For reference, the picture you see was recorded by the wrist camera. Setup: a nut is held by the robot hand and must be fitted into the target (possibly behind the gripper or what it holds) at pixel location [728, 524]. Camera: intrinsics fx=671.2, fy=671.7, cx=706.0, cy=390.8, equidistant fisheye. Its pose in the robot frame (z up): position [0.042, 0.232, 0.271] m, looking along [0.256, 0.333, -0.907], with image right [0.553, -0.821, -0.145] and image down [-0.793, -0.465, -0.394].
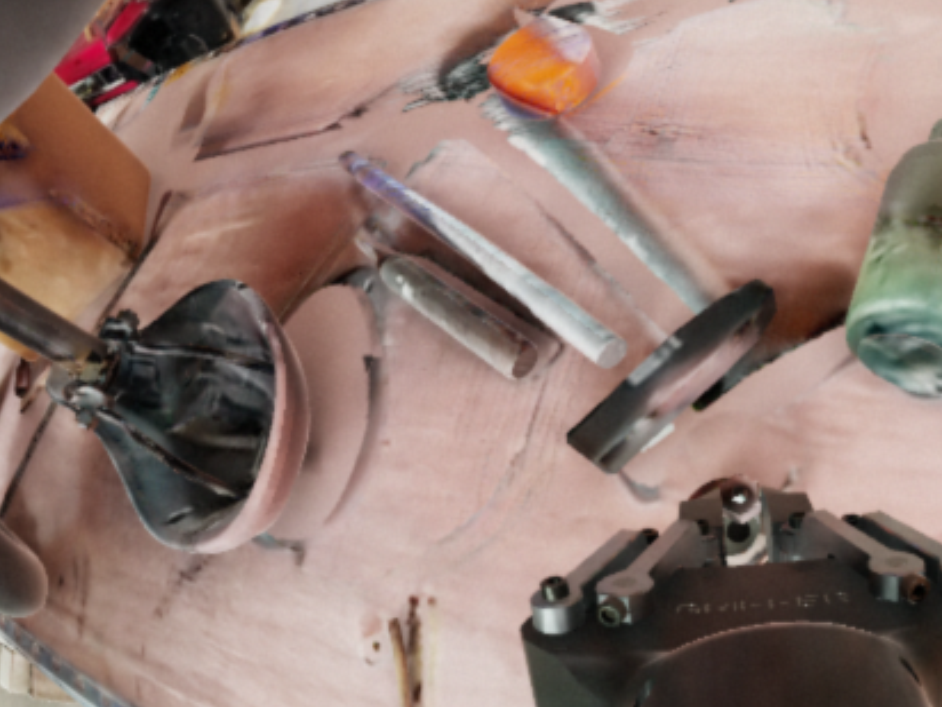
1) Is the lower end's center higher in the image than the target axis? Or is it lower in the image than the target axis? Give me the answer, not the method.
Higher
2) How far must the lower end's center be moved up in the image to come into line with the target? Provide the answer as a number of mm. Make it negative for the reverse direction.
-3.2
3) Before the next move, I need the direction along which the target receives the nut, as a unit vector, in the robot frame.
[0.00, 0.00, -1.00]
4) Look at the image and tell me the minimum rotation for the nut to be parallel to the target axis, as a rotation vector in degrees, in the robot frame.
[0, -10, 0]
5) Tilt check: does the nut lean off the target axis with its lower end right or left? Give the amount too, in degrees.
Left, 6°
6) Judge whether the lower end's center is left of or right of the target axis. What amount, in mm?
Right, 6.2 mm
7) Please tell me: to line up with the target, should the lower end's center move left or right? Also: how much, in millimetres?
Left, 6.2 mm
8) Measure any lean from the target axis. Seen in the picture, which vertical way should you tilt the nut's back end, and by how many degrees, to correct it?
Down, 8°
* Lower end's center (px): (739, 504)
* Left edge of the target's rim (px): (694, 525)
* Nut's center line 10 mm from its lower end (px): (739, 493)
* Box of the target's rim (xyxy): [695, 492, 761, 557]
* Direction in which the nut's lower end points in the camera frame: [0.04, 0.53, 0.85]
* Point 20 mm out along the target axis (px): (721, 512)
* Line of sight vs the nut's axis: 22°
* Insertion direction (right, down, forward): [0.14, 0.39, 0.91]
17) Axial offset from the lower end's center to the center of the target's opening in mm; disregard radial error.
Unclear when looking along the axis: probably 14 to 41 mm. A look from the side would help.
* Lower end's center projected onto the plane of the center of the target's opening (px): (744, 515)
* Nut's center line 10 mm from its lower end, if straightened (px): (736, 497)
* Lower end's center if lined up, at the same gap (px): (722, 513)
